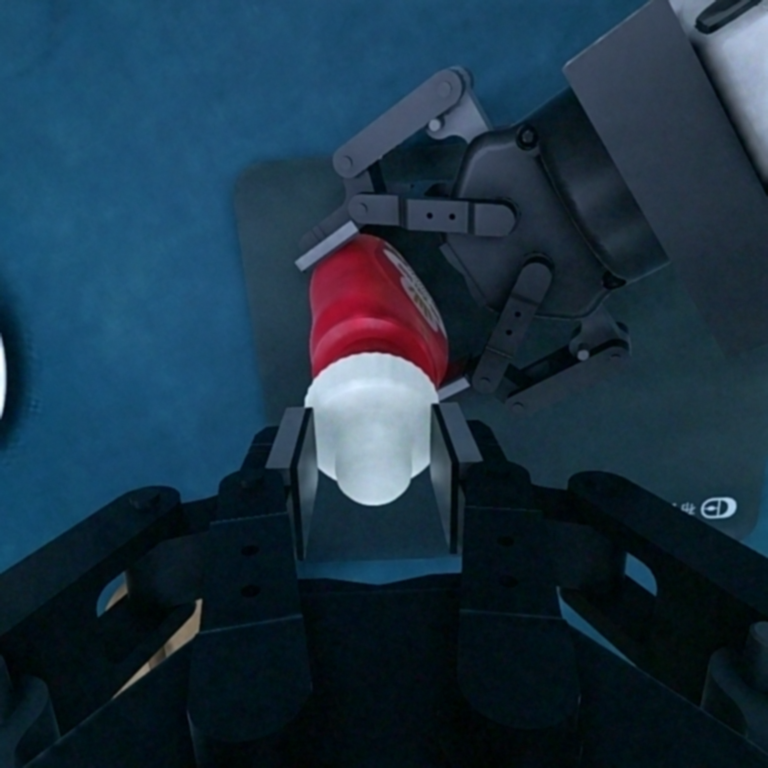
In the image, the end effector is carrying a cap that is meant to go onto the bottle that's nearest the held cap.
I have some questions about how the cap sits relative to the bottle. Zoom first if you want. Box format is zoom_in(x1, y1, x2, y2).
zoom_in(220, 290, 470, 540)
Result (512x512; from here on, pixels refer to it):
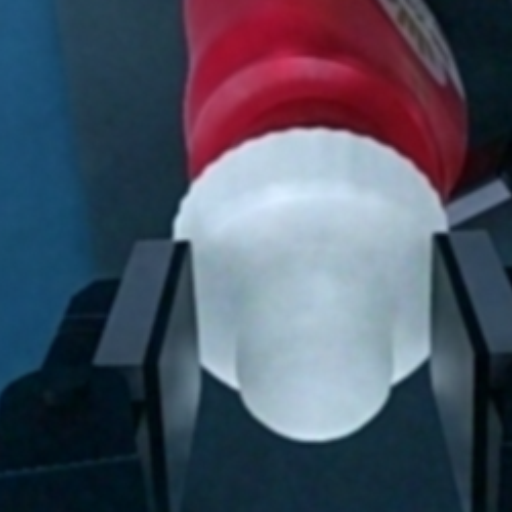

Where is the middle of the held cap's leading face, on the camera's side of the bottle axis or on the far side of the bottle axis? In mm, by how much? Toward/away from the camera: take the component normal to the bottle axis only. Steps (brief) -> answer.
Leading end at (311, 245), bottle at (310, 208)
Gap along the axis ≈ 22.2 mm
Pushed straight on, it lands at (317, 192)
Its miss has a component of 16.1 px towards the camera
Scale that way ≈ 5.93 px/mm
Offset = 16.1 / 5.93 = 2.7 mm
Final answer: 2.7 mm to the camera's side

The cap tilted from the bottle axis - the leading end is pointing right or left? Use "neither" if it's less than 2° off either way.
Left

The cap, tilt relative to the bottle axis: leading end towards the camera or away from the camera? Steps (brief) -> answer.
If it were straight, the cap would be seen about 22° from end-on
It's seen about 36° from end-on
Its back end leans 36 - 22 = 14° away from the camera, so its leading end points towards the camera
Final answer: Towards
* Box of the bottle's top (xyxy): [216, 117, 404, 294]
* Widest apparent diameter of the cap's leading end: 274 px
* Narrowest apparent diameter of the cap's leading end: 222 px
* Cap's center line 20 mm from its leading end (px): (314, 337)
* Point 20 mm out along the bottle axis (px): (303, 256)
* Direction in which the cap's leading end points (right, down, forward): [-0.03, -0.55, 0.83]
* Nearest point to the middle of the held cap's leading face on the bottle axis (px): (302, 262)
